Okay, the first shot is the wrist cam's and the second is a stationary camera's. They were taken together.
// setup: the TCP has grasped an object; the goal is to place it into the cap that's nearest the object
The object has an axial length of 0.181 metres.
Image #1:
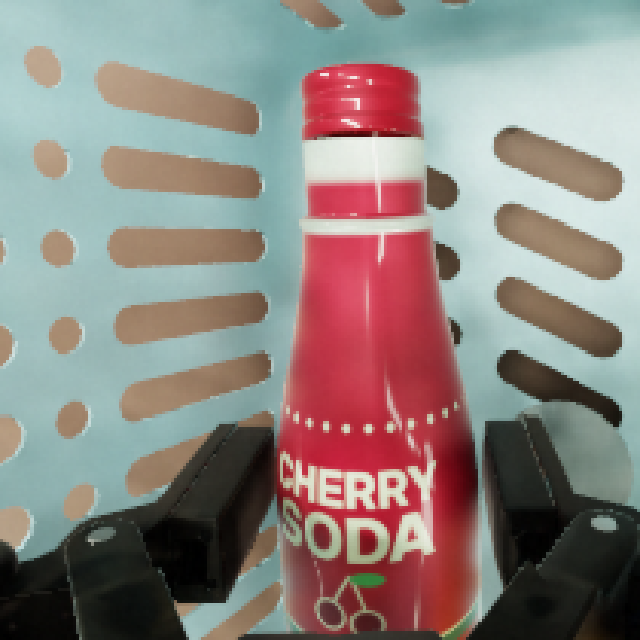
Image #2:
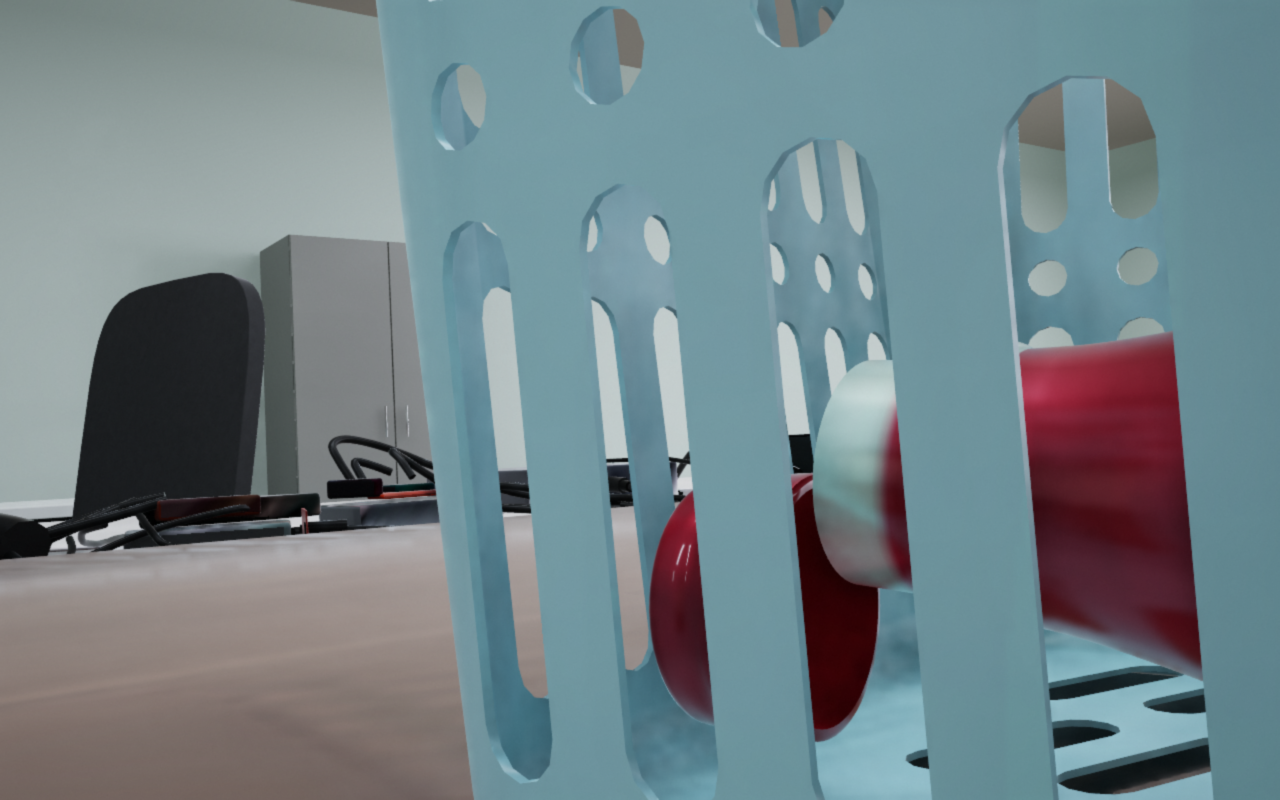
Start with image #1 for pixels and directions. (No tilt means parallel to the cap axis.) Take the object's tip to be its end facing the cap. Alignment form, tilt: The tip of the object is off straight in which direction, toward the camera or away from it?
The tip is off straight by 6.7° toward the camera.
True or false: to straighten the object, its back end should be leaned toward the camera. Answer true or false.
true
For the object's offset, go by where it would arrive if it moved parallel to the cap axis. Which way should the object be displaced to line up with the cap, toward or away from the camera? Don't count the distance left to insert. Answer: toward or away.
away
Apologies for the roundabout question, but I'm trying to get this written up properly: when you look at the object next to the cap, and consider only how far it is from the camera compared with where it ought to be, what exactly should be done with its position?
Move it farther from the camera
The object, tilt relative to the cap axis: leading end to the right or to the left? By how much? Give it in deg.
right, 0.8°
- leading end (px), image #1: (364, 141)
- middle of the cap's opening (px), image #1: (363, 142)
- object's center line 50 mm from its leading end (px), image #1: (373, 345)
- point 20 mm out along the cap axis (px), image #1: (368, 218)
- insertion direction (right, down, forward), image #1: [-0.05, -1.00, -0.09]
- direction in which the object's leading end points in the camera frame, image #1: [-0.02, -0.98, -0.20]
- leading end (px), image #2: (871, 472)
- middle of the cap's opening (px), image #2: (827, 605)
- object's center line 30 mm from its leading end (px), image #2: (1116, 492)
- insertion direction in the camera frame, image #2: [-0.80, 0.07, 0.59]
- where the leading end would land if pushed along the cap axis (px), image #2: (849, 472)
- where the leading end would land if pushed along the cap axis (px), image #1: (363, 128)
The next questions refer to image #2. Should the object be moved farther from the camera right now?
No
